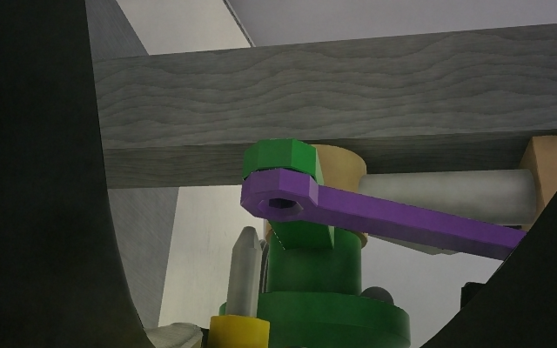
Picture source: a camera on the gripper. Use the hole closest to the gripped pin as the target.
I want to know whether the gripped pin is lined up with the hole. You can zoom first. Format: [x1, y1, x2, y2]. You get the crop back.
[140, 120, 360, 340]
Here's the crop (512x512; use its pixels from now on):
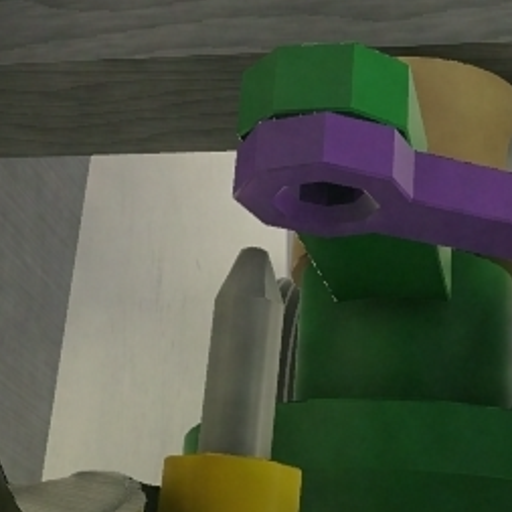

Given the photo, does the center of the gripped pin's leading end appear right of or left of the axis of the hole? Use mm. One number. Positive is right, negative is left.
-6.9
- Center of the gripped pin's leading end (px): (254, 250)
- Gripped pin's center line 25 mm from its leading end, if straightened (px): (232, 497)

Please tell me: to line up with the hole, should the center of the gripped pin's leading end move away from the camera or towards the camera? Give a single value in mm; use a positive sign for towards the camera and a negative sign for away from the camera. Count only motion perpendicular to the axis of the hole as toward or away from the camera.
1.9

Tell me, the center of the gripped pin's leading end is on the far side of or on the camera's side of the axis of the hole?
Far side
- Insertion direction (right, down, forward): [0.06, -0.90, 0.44]
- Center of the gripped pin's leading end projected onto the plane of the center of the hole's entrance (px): (258, 205)
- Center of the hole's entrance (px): (325, 203)
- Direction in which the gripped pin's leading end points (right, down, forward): [0.08, -0.91, 0.42]

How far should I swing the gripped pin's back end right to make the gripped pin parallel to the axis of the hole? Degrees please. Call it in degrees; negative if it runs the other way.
1
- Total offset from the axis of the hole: 7.2 mm
